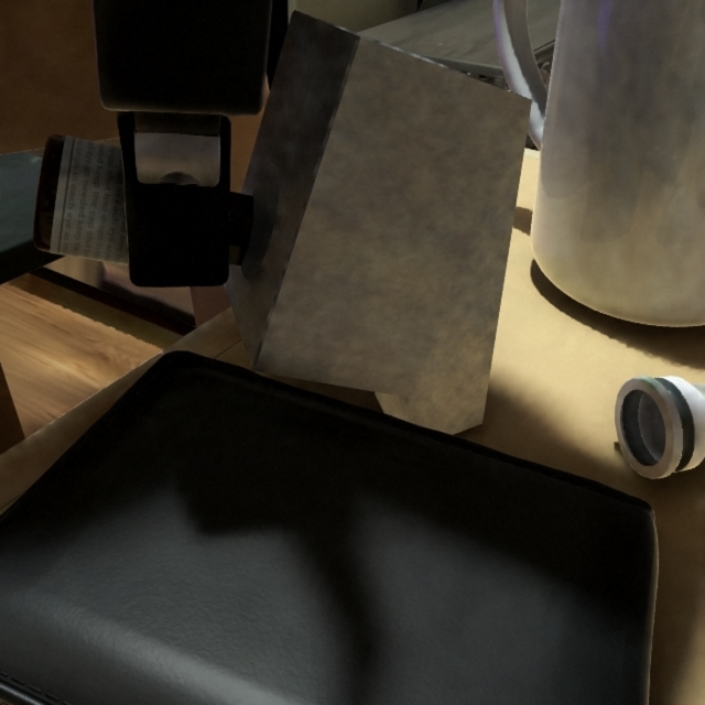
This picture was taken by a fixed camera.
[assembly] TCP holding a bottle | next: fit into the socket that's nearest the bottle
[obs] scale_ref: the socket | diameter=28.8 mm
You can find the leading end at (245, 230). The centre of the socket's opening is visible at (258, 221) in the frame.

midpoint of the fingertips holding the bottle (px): (175, 256)
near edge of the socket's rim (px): (274, 225)
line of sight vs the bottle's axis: 78 degrees
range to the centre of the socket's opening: 19.1 cm
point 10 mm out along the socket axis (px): (219, 211)
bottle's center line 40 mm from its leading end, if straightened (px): (74, 188)
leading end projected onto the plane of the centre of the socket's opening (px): (254, 232)
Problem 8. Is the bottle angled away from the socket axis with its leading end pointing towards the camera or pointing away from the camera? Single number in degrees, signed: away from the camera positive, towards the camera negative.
-1
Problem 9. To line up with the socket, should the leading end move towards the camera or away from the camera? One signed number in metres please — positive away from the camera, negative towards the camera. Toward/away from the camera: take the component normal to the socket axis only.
-0.0018
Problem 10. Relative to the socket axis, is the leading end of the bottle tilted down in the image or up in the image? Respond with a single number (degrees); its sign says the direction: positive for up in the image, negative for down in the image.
+3
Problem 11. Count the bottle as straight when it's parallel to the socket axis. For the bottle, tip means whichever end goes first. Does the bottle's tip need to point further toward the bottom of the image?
Yes
